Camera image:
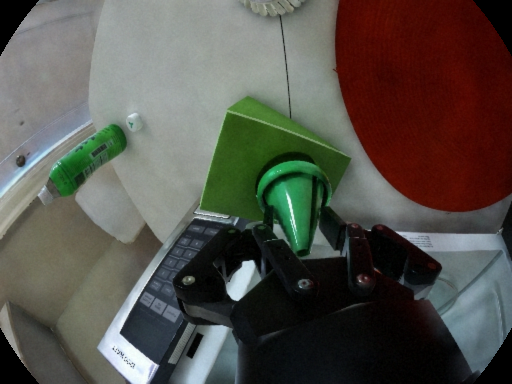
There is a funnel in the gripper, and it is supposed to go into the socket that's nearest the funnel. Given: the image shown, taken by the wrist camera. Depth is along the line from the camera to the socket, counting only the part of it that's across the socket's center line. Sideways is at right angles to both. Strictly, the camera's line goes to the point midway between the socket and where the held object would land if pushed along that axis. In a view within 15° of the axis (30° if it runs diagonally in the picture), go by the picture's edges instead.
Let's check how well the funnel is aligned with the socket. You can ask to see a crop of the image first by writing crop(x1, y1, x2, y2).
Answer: crop(220, 120, 380, 280)
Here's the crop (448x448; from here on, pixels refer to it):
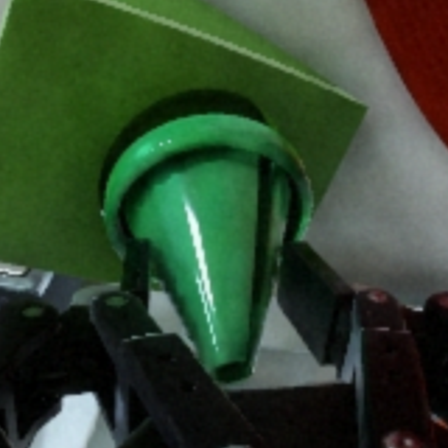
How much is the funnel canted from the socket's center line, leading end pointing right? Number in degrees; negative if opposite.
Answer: 16
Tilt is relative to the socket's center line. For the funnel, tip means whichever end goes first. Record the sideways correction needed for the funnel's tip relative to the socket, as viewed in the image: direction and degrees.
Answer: Left, 16°
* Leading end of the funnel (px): (207,200)
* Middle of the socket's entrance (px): (196,183)
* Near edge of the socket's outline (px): (144,108)
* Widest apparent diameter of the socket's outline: 196 px
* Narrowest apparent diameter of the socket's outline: 164 px
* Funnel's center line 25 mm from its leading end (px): (215,252)
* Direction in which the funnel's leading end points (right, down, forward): [0.04, -0.64, 0.76]
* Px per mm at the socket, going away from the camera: 2.3
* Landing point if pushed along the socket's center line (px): (197,186)
